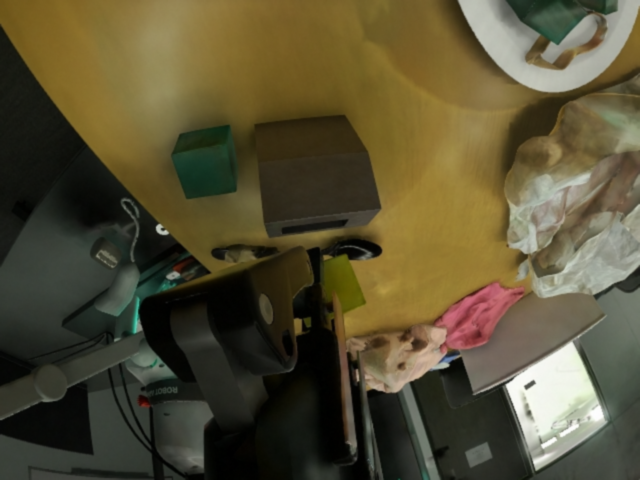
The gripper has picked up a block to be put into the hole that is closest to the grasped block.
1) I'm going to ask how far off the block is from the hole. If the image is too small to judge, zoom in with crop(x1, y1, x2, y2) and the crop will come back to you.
crop(230, 180, 360, 310)
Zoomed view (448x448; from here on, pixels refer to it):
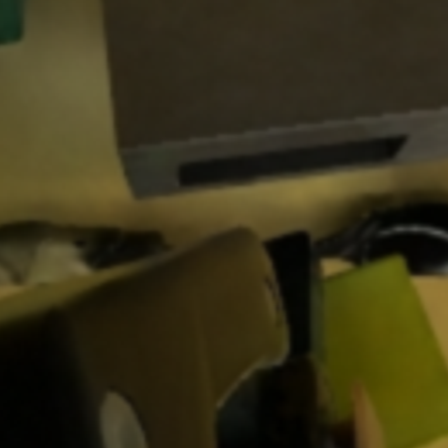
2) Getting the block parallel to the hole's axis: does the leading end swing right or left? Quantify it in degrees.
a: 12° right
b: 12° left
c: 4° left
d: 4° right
a
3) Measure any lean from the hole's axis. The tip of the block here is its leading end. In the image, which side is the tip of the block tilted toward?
Left
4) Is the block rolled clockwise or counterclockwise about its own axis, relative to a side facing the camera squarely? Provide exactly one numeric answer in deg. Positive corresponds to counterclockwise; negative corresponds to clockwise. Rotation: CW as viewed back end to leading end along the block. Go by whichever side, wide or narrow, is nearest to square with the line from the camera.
3
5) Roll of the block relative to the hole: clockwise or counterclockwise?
Counterclockwise
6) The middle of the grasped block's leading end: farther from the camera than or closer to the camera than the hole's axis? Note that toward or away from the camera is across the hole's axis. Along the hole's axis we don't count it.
Farther
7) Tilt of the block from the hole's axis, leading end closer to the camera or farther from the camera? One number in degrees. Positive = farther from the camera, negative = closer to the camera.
0
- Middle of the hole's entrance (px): [290, 161]
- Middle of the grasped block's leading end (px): [298, 289]
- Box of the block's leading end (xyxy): [193, 245, 398, 330]
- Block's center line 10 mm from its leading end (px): [322, 351]
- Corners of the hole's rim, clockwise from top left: [174, 164], [410, 134], [394, 159], [177, 187]
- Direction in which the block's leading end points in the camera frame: [-0.35, -0.91, 0.19]
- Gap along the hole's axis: 19.1 mm
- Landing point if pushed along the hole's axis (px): [279, 168]
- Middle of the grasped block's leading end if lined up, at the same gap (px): [310, 285]
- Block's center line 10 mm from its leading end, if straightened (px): [309, 355]
